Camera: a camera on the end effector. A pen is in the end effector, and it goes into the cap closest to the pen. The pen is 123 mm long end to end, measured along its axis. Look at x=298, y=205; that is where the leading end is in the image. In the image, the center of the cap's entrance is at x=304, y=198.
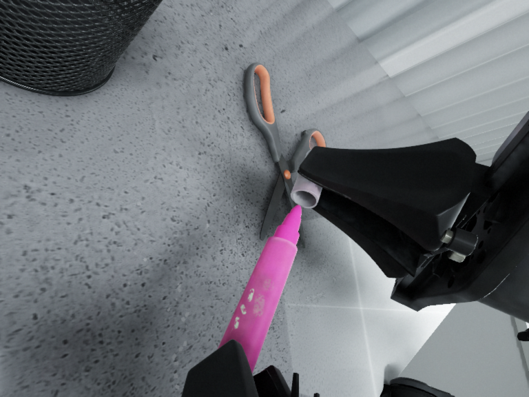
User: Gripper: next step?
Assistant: It's lined up and straight, so guide it straight in.
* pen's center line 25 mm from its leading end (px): x=282, y=245
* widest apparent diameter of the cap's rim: 24 px
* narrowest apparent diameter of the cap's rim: 15 px
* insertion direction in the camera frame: [0.35, -0.74, 0.57]
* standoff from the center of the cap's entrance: 4 mm
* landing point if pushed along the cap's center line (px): x=301, y=199
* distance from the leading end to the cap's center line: 2 mm
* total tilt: 2°
